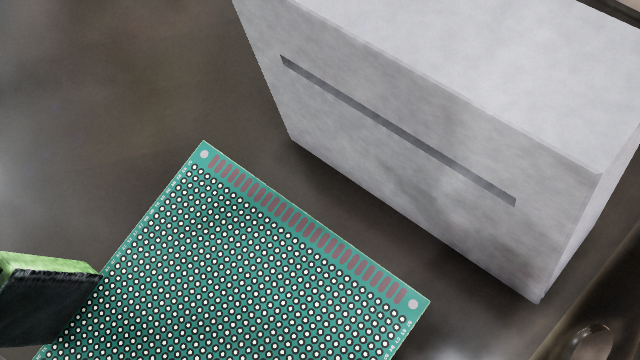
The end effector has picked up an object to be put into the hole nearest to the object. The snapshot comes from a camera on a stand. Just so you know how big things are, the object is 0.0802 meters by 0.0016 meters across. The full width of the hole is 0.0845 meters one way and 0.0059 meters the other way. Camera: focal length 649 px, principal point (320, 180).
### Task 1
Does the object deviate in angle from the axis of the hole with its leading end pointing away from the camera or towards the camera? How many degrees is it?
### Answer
towards, 7°

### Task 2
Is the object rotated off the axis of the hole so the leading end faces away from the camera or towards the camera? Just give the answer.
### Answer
towards

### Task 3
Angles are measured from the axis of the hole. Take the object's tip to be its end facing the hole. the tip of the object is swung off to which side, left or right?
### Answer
left

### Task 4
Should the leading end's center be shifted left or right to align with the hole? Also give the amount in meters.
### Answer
right, 0.0003 m

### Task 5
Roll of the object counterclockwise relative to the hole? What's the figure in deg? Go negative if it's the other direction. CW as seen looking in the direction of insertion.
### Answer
-5

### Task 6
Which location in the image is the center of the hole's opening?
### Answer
(388, 124)

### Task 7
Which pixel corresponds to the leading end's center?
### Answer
(309, 215)

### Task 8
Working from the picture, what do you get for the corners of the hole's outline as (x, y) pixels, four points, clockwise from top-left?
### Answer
(279, 53), (516, 198), (514, 207), (283, 64)

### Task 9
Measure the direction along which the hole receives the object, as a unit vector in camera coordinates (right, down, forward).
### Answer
[0.63, -0.74, 0.24]

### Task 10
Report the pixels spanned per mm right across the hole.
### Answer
3.5

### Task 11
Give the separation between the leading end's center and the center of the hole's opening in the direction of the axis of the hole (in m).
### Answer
0.0353 m

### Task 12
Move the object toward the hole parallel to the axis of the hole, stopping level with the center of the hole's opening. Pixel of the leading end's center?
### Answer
(387, 124)

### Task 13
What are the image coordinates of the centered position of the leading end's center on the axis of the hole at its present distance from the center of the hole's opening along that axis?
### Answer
(310, 216)
